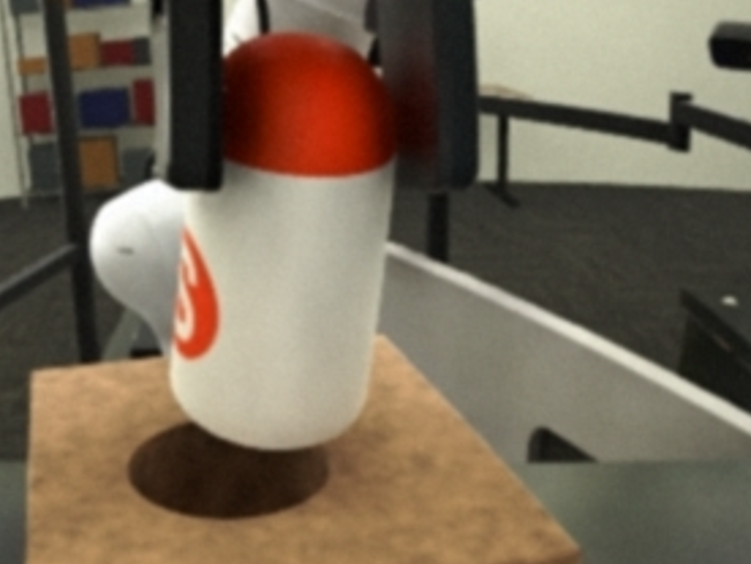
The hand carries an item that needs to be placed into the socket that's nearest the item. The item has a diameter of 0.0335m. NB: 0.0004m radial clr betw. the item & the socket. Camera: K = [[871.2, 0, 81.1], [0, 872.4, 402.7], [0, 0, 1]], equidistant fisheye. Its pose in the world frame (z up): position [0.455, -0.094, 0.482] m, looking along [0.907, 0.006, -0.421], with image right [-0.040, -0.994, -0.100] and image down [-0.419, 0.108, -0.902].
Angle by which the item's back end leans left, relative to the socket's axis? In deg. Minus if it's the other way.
-6

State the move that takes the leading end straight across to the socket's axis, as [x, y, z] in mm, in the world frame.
[-6.7, 8.2, 0.0]

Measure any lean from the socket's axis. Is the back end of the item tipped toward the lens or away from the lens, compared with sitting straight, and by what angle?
Toward the lens, 14°

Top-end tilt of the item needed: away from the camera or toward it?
The top end needs tilting 14° away from the camera.

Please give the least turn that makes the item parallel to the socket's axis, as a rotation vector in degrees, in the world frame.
[-3, 15, 0]

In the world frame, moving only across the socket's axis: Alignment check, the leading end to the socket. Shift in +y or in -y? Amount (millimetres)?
+y, 8.2 mm

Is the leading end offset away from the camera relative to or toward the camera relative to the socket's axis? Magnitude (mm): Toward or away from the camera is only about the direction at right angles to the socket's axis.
away, 8.2 mm

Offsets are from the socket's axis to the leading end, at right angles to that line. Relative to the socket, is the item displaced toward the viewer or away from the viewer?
Away from the viewer

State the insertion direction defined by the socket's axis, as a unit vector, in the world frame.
[0.00, 0.00, -1.00]

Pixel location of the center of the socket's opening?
[229, 463]

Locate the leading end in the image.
[267, 390]

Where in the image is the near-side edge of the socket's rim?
[227, 519]

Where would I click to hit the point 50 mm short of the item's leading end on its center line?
[297, 110]

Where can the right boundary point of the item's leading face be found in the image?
[360, 396]

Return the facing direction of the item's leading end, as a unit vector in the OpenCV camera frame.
[0.03, 0.77, 0.64]

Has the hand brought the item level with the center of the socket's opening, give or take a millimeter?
no

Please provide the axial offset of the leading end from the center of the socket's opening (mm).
9.4 mm

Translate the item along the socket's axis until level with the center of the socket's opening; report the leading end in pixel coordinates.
[267, 439]

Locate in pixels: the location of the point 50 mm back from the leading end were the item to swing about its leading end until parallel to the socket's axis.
[256, 91]
